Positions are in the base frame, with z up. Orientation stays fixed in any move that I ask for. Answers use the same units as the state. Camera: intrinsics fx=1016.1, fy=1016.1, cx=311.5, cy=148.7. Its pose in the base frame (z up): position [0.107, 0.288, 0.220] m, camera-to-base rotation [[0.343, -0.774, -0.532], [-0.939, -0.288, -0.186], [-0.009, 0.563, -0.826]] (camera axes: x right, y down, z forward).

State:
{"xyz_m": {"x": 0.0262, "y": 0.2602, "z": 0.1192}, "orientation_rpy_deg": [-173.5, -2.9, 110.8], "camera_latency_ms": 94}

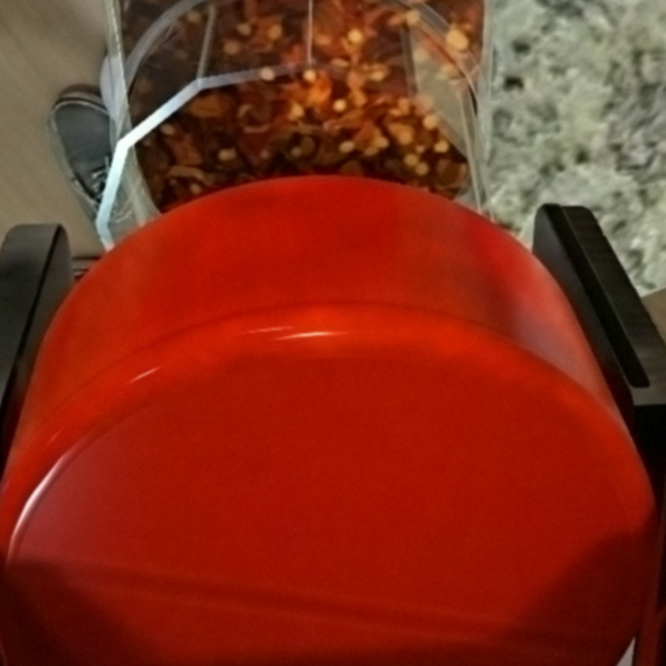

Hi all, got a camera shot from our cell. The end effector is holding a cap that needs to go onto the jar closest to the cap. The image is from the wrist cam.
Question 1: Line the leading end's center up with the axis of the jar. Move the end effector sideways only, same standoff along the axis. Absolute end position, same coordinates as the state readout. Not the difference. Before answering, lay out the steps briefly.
Now at {"x": 0.0262, "y": 0.2602, "z": 0.1192}
Move by {"x": -0.0010, "y": 0.0021, "z": 0.0000}
x: 0.0262 - 0.0010 = 0.0252
y: 0.2602 + 0.0021 = 0.2623
z: 0.1192 + 0.0000 = 0.1192
=> {"x": 0.0252, "y": 0.2623, "z": 0.1192}
